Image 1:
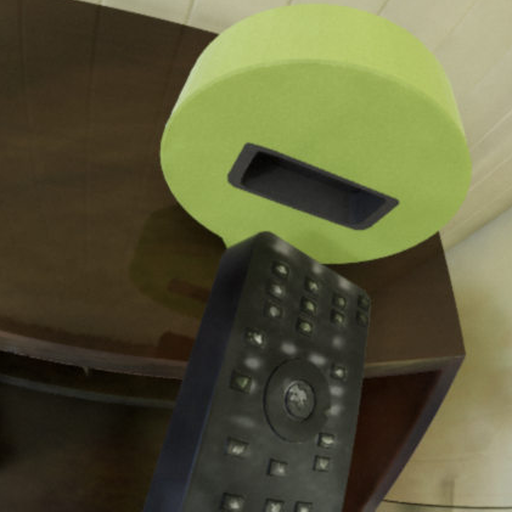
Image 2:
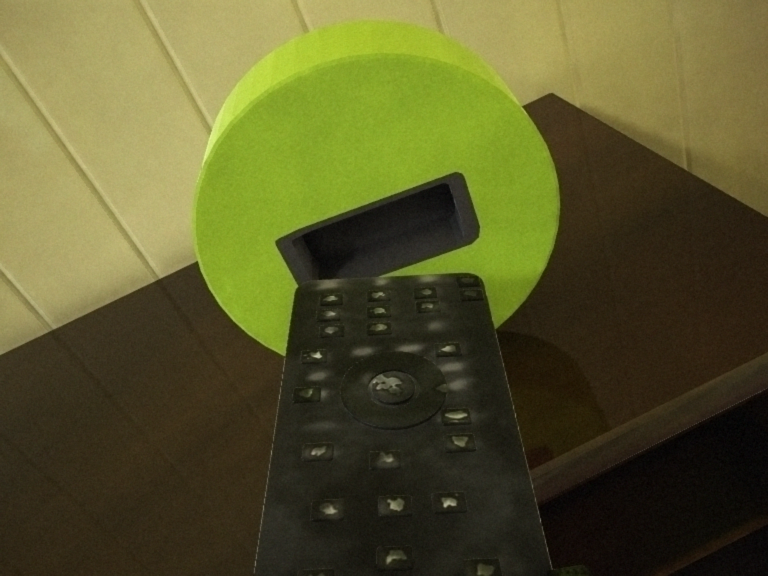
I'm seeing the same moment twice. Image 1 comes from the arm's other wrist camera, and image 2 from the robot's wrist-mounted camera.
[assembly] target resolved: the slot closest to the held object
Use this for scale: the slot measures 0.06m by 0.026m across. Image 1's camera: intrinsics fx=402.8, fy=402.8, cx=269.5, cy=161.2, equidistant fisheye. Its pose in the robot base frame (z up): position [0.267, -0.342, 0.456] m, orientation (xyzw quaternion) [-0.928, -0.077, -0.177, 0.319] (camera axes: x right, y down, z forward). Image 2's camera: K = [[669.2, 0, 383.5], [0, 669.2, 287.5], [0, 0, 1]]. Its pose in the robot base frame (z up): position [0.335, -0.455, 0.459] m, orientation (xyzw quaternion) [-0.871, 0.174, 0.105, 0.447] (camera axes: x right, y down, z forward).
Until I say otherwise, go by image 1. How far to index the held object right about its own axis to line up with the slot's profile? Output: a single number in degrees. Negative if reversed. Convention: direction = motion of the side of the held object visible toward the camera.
-17
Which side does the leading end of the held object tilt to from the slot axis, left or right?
Right
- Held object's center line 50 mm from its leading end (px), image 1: x=274, y=401
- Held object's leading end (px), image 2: x=389, y=302
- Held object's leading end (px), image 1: x=301, y=270
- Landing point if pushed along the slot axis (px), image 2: x=379, y=242
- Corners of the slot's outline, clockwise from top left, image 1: x=258, y=149, x=388, y=199, x=356, y=227, x=236, y=184
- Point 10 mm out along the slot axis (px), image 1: x=311, y=212
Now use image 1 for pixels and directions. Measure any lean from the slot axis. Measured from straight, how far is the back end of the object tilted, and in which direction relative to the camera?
3°, toward the camera
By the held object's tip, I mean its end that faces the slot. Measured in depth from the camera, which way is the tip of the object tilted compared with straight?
Away from the camera
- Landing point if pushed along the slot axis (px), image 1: x=309, y=193
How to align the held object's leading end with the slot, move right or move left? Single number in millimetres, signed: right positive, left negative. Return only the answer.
1.3
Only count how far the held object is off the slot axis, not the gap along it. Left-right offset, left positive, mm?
1.3 mm
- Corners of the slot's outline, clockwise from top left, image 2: x=289, y=238, x=448, y=180, x=468, y=239, x=317, y=292
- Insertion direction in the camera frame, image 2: [-0.10, -0.58, 0.81]
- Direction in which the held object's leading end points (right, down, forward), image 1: [0.20, -0.71, 0.67]
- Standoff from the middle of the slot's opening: 36.4 mm
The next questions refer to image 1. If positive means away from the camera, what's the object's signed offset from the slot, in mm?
+0.9 mm
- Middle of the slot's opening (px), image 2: x=380, y=239
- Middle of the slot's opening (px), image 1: x=313, y=192
